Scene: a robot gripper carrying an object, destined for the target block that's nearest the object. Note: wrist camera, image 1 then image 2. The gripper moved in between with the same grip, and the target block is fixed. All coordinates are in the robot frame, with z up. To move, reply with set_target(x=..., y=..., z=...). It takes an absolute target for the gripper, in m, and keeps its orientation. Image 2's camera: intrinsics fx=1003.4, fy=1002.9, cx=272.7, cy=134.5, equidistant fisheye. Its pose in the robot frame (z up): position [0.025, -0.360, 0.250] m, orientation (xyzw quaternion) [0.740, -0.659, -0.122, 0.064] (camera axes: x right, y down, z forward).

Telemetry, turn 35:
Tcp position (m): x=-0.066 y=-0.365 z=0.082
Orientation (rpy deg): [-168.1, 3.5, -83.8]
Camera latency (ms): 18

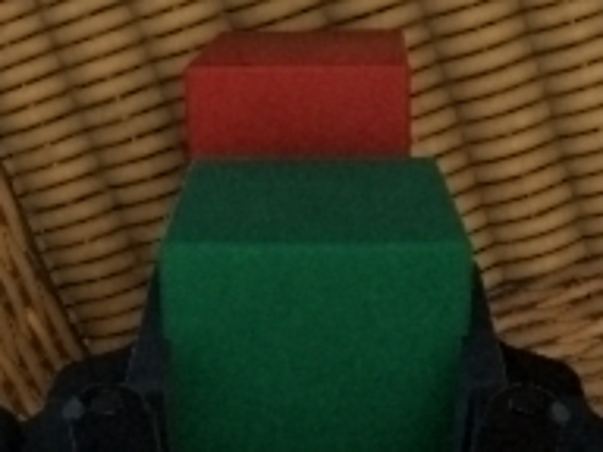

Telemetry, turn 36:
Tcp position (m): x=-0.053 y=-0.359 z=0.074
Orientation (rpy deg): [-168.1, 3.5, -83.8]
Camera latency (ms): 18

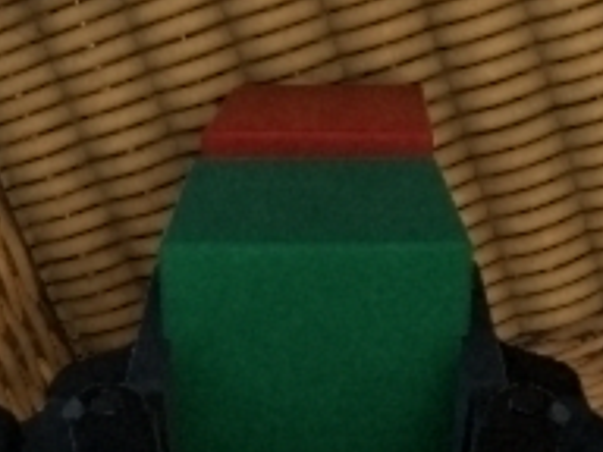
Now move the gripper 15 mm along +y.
set_target(x=-0.053, y=-0.344, z=0.074)
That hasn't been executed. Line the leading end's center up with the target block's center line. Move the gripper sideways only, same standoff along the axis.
set_target(x=-0.051, y=-0.359, z=0.074)
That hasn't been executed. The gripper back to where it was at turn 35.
set_target(x=-0.066, y=-0.365, z=0.082)
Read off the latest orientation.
[-168.1, 3.5, -83.8]
